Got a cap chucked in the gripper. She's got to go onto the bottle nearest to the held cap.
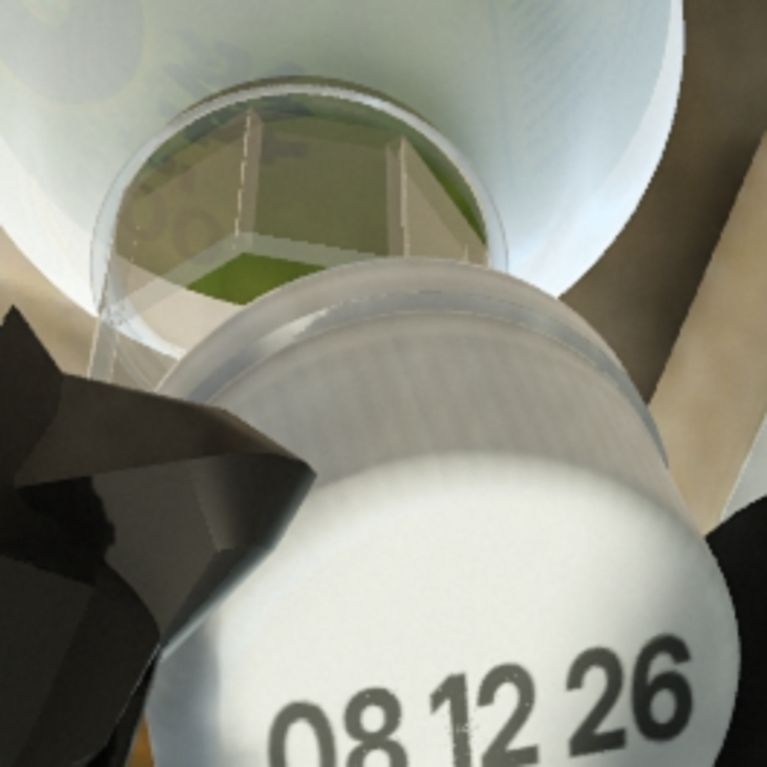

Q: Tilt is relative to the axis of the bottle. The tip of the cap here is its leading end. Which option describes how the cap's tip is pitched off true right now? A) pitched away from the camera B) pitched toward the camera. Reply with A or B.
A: A
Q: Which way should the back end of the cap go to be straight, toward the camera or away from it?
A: Away from the camera, by 3°.
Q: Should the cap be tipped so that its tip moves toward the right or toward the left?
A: Its tip should move toward the right.
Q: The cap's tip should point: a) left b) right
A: b
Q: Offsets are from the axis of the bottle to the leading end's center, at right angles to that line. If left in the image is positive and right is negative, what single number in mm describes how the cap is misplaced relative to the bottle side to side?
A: -5.9 mm
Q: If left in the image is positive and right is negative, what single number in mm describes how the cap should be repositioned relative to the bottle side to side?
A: +5.9 mm
